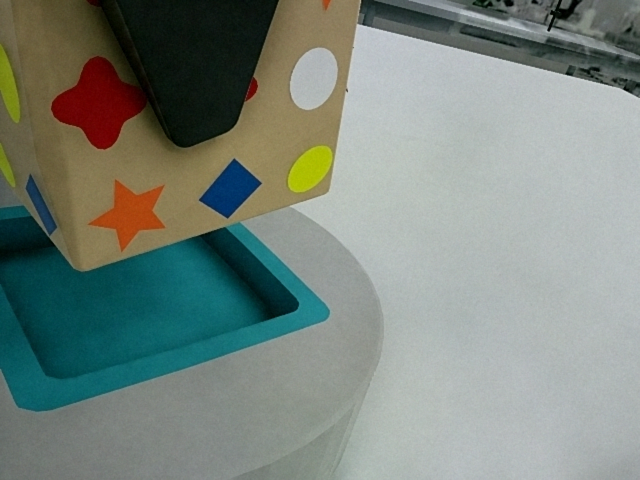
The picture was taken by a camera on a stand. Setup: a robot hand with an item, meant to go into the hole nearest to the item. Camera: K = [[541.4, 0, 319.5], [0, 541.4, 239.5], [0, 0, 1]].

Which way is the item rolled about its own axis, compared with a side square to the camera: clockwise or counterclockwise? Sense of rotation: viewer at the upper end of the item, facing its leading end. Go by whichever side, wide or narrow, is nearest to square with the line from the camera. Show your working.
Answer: Across its leading end, its midline runs from (17, 202) to (256, 148)
Square to the camera, that would run from (12, 171) to (278, 170)
So it's rolled about 27° counterclockwise
Answer: Counterclockwise
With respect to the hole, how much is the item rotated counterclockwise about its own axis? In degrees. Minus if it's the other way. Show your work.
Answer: Across its leading end, its midline runs from (17, 202) to (256, 148)
Matched to the hole, that would run from (15, 199) to (259, 150)
So it's rolled about 3° counterclockwise
Answer: 3
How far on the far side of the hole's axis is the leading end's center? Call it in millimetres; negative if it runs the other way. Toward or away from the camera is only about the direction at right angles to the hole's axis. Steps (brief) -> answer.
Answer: Leading end at (154, 171), hole at (141, 265)
Gap along the axis ≈ 25.1 mm
Pushed straight in, it lands at (145, 265)
Its miss has a component of 0.4 px away from the camera
Scale that way ≈ 2.34 px/mm
Offset = 0.4 / 2.34 = 0.2 mm
Answer: 0.2
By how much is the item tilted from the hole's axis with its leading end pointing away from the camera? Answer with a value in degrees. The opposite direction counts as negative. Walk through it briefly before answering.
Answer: If it were straight, the item would be seen about 65° from end-on
It's seen about 63° from end-on
Its upper end leans 65 - 63 = 2° towards the camera, so its leading end points away from the camera
Answer: 2
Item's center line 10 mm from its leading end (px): (152, 128)
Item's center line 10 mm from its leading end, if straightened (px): (158, 128)
